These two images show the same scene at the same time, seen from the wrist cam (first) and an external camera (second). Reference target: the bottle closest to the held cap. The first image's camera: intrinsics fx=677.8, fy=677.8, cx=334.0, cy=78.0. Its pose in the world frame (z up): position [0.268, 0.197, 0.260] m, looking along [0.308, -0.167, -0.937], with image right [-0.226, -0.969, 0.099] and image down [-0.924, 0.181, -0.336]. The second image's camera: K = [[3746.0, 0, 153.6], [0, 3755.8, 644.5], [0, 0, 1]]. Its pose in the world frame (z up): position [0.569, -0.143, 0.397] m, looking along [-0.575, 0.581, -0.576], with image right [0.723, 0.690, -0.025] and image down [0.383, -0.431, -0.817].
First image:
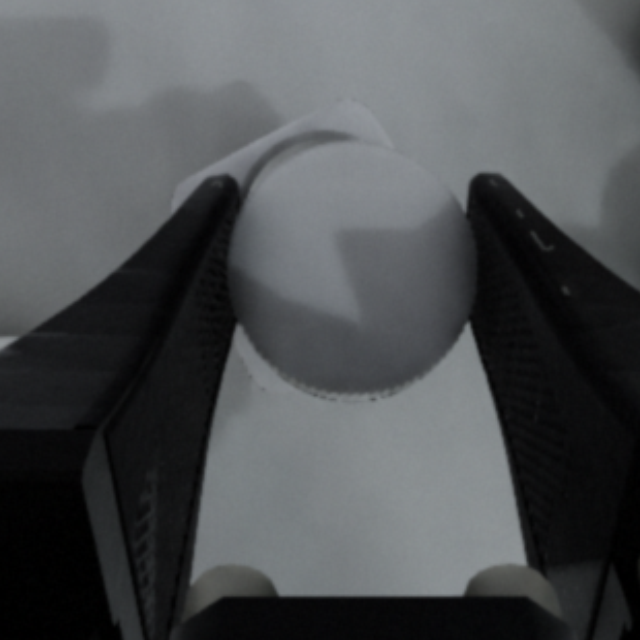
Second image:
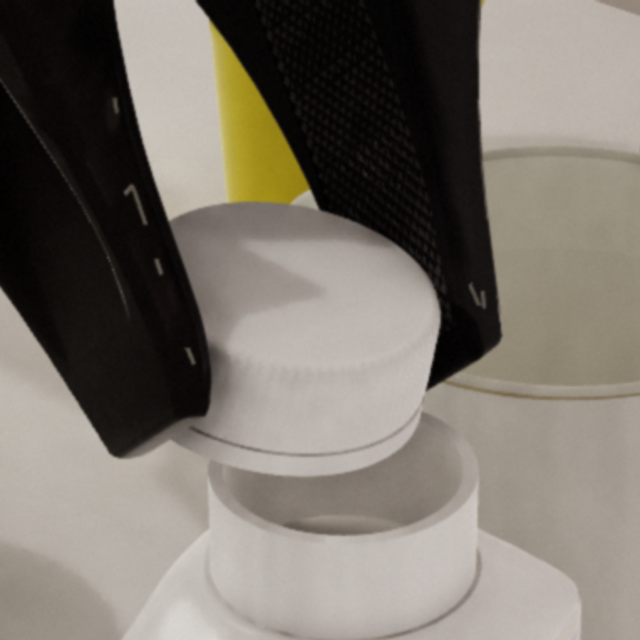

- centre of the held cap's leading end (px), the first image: (350, 276)
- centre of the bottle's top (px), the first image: (326, 217)
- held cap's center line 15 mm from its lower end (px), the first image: (351, 257)
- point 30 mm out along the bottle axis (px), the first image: (342, 191)
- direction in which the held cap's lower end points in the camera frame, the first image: [0.01, 0.47, 0.88]
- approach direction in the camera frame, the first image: [-0.10, 0.34, 0.94]
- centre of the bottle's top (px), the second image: (343, 468)
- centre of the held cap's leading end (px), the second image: (269, 383)
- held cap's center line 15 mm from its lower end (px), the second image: (287, 292)
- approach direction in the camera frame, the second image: [0.03, 0.82, 0.58]
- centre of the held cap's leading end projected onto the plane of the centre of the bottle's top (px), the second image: (269, 439)
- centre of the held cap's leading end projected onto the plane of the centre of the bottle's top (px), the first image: (345, 279)

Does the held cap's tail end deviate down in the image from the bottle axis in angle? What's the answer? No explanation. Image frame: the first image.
no

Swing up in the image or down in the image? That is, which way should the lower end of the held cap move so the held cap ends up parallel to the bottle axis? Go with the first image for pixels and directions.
up

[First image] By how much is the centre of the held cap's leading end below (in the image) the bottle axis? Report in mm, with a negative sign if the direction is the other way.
12

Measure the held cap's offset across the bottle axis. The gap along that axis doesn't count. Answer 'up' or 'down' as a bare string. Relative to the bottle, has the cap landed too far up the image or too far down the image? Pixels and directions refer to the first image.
down

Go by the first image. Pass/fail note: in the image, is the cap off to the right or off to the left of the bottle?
Off to the right

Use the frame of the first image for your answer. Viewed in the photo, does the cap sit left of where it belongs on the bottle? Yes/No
No

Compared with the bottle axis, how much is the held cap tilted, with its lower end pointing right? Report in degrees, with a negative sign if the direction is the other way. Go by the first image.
6

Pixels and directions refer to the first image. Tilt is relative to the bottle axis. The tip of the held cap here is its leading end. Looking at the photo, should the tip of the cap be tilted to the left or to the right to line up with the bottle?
To the left.

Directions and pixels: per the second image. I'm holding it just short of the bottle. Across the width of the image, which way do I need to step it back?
To the right.
